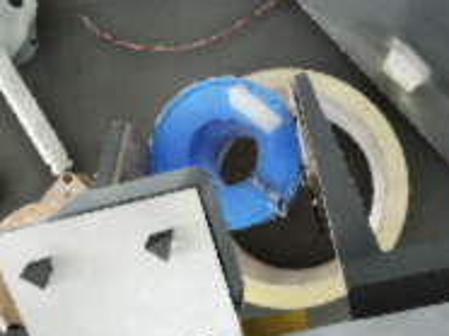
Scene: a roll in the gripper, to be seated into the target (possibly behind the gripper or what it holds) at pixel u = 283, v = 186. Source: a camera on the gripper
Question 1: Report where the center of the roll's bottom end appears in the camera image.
[245, 164]

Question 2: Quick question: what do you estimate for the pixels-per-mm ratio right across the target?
2.5

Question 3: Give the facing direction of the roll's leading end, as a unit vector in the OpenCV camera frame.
[0.15, 0.07, 0.99]

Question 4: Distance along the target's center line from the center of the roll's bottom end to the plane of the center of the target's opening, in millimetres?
Unclear from nearly end-on: about 0 to 19 mm. A look from the side would help.

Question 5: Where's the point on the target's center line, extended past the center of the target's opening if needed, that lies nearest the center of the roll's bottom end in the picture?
[283, 186]

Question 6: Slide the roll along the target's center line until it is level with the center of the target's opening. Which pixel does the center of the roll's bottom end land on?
[245, 164]

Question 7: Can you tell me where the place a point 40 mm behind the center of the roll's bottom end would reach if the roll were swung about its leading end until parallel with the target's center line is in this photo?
[223, 156]

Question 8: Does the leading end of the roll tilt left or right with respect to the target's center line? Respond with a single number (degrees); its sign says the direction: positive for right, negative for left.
-1

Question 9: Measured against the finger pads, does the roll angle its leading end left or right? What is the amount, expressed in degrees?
0 degrees

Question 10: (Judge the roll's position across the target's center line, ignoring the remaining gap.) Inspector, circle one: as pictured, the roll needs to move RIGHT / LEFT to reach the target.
Right

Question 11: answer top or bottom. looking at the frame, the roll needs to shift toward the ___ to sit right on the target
bottom

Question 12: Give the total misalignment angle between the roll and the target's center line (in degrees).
1 degree
